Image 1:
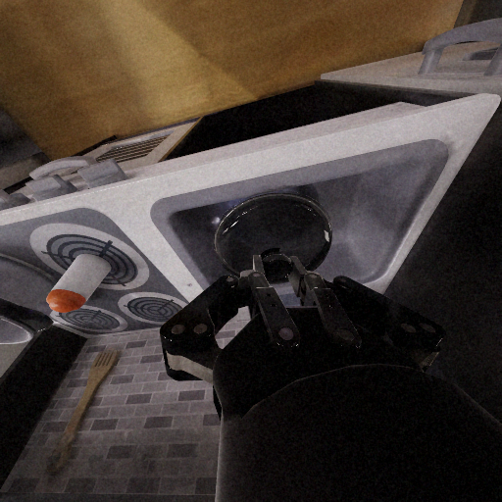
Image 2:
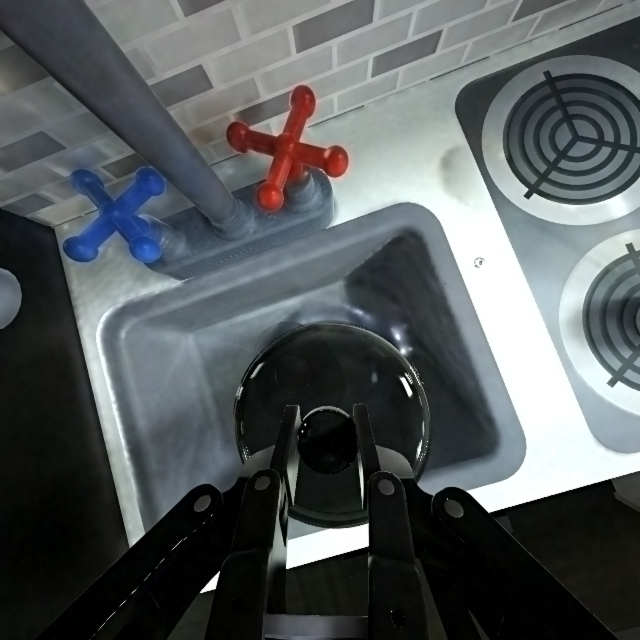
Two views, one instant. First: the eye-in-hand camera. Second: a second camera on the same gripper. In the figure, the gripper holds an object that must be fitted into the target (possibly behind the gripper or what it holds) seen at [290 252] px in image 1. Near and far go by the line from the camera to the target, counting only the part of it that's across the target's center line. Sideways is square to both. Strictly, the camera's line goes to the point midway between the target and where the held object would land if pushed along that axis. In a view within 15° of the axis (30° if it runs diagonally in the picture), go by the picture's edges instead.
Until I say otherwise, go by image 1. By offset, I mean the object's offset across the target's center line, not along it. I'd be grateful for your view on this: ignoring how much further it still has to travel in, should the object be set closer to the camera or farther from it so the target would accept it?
farther
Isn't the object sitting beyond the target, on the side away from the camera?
No
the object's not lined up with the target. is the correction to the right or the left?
to the right
